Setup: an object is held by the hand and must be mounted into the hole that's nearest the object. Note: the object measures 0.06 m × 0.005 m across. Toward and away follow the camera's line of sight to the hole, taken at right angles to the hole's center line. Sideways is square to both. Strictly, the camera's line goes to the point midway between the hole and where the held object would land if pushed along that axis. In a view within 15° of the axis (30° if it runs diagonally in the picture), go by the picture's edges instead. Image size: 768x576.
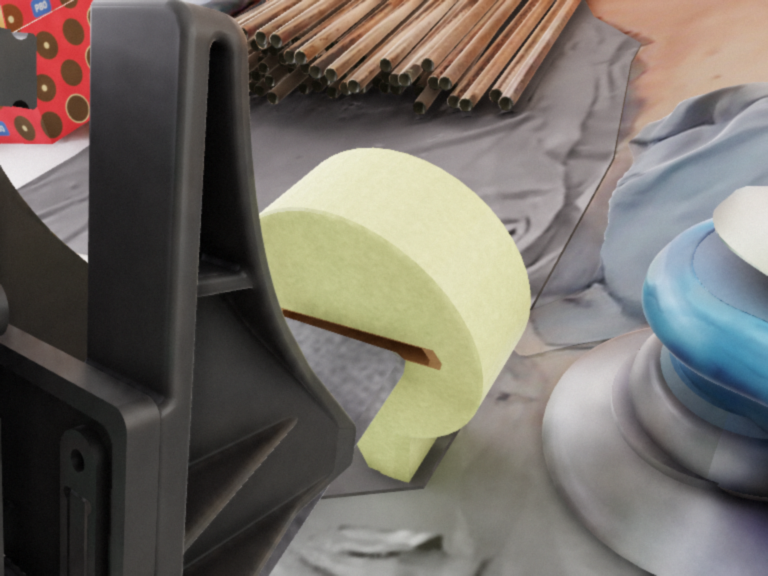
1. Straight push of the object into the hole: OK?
No. Swing the object's tail end 3° to the left and 5° nearer to the camera, pivoting on its leading end. Move the object 0.4 cm to the right and 0.5 cm further from the camera. Then guide it straight in.
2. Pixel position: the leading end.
(333, 332)
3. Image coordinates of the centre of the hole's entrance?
(347, 334)
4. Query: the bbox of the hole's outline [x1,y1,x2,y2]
[274, 306, 431, 366]
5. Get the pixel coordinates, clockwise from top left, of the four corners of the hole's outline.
(274, 306), (427, 350), (431, 366), (280, 321)
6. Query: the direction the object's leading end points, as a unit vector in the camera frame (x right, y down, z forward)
[0.51, -0.66, 0.56]
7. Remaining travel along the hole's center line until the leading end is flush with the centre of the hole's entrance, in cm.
0.6 cm
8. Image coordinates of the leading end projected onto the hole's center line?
(337, 346)
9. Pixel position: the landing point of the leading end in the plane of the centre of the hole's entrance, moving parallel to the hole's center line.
(343, 320)
